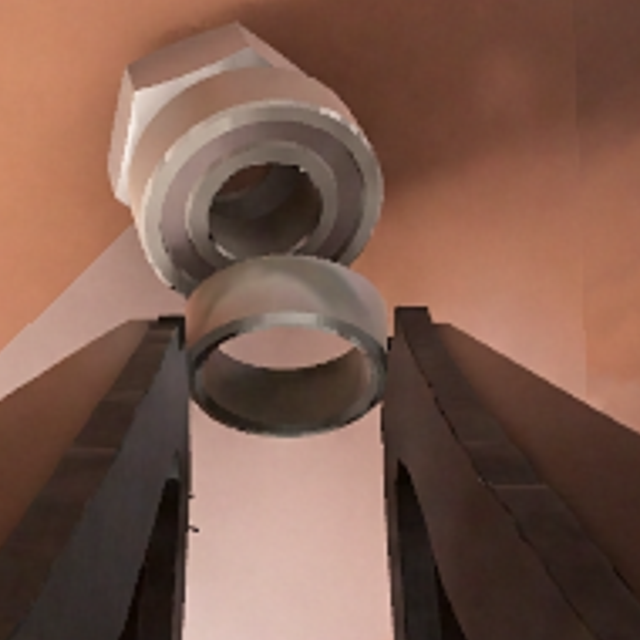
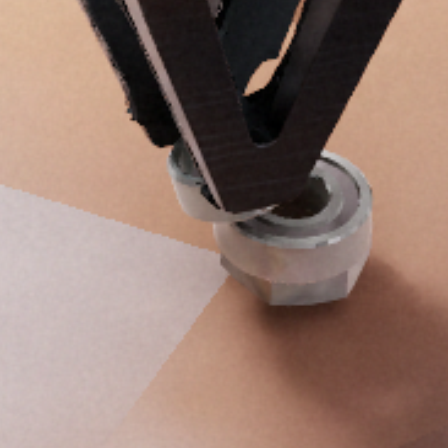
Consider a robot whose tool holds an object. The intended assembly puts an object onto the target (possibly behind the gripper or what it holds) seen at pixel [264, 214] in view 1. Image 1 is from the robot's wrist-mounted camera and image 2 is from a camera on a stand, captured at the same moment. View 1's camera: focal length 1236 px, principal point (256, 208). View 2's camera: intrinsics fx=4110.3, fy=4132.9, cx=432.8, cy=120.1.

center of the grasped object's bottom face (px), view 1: (285, 316)
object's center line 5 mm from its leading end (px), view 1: (286, 363)
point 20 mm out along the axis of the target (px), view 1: (326, 361)
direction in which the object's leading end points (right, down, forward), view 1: [0.00, -0.73, 0.68]
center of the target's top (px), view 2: (294, 192)
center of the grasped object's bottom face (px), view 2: (243, 186)
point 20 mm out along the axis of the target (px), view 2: (299, 76)
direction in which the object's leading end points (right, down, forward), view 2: [0.26, 0.81, 0.53]
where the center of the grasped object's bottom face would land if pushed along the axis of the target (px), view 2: (242, 210)
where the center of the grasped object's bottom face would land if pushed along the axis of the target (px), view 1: (274, 288)
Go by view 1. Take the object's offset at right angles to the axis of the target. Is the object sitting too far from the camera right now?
Yes
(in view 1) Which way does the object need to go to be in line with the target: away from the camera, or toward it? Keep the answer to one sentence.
It needs to go toward the camera.
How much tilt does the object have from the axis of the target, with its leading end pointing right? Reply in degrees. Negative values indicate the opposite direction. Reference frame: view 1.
16
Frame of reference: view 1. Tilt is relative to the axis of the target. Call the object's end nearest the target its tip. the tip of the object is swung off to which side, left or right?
right
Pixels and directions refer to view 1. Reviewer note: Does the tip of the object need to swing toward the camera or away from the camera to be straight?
The tip needs to swing 10° away from the camera.
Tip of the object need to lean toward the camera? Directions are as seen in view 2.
No
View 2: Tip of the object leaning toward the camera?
Yes
